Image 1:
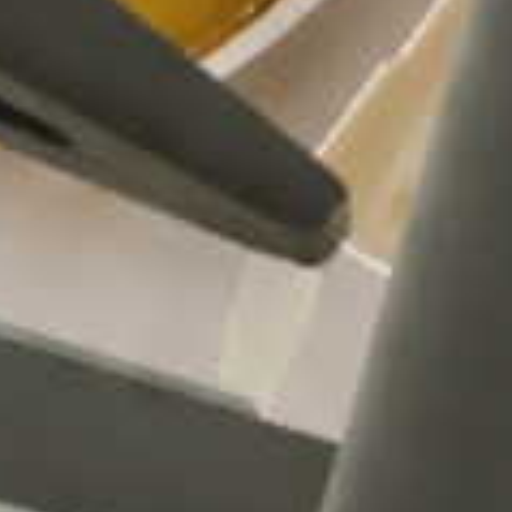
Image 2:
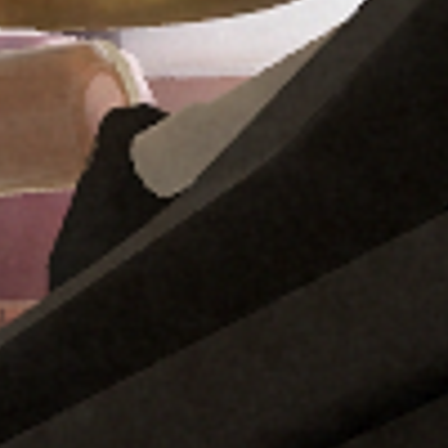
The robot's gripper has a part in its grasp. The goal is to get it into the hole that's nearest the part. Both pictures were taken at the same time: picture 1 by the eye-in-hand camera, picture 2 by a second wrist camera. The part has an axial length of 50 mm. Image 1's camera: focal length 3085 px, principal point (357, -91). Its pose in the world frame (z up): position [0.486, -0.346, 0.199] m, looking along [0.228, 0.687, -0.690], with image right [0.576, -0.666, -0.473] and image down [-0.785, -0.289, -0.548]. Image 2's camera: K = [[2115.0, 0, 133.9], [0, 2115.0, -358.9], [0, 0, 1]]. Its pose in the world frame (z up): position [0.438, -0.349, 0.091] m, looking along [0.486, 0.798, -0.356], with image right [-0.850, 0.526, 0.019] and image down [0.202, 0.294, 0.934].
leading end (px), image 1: (287, 260)
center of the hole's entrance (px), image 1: (356, 239)
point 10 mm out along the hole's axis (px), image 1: (256, 390)
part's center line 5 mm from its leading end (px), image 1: (259, 348)
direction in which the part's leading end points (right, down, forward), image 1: [0.31, -0.95, 0.03]
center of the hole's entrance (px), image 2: (103, 111)
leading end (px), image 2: (151, 167)
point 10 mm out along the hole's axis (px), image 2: (239, 87)
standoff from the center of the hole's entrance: 3.3 mm
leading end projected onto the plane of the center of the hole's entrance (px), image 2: (105, 174)
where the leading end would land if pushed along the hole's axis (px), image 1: (321, 209)
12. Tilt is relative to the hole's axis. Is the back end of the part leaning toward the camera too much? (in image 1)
No
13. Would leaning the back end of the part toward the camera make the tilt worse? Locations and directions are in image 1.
No
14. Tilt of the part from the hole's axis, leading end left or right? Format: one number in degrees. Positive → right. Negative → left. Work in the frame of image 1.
-15
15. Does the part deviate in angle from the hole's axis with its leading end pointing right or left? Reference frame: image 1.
left
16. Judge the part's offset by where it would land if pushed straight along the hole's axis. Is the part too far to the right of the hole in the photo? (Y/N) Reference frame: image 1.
N
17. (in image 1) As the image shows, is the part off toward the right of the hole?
No
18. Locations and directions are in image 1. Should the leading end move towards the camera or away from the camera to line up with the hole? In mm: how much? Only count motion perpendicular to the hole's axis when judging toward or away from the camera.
away, 3.1 mm
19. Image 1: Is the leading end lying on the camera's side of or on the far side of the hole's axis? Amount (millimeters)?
camera's side, 3.1 mm
